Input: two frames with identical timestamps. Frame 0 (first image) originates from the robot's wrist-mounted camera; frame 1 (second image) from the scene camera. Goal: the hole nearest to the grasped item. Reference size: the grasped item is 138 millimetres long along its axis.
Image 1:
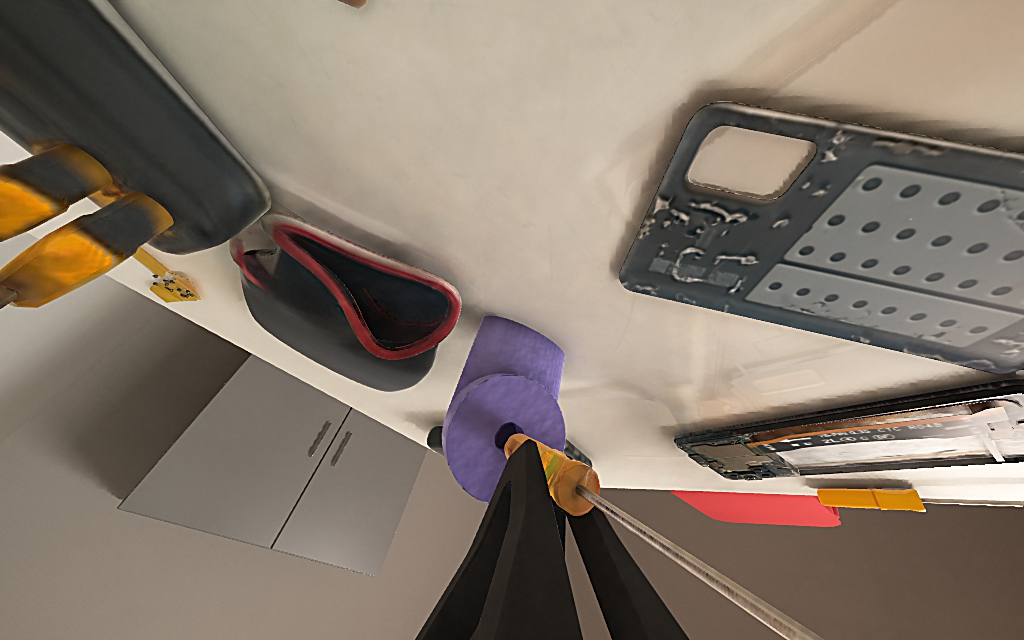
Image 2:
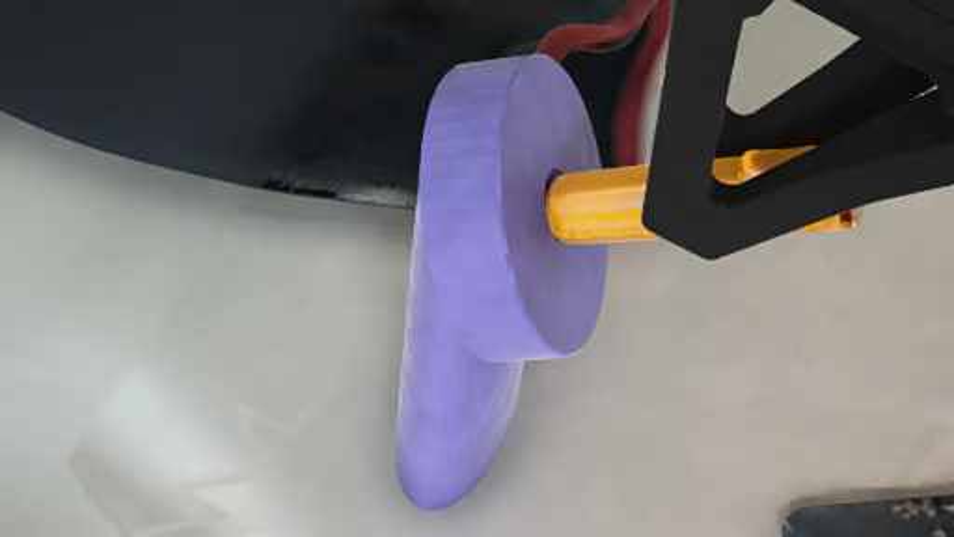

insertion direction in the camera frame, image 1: [-0.32, 0.12, 0.94]
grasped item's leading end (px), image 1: (516, 447)
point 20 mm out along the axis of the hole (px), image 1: (526, 449)
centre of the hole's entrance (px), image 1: (509, 438)
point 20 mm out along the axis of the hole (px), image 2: (664, 194)

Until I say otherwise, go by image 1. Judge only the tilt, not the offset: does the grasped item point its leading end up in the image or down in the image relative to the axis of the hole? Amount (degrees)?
1° down

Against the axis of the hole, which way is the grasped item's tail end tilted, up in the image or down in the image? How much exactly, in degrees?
1° up
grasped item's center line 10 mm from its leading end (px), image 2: (607, 205)
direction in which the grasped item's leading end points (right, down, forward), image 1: [-0.32, 0.13, 0.94]
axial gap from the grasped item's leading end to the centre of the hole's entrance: 1 mm

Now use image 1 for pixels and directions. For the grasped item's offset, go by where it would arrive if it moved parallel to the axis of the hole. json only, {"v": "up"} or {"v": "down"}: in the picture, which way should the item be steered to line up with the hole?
{"v": "up"}

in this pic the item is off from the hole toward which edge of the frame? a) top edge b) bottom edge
b
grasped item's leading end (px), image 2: (554, 210)
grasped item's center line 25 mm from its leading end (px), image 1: (539, 462)
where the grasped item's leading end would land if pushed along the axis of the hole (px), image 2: (549, 210)

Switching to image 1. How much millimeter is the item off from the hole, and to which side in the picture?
3 mm to the right

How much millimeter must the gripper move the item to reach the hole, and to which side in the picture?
3 mm to the left
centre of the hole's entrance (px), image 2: (558, 205)
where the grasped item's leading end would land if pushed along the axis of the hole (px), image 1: (515, 446)

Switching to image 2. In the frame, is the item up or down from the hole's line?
It's down from the line in the frame.

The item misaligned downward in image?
Yes
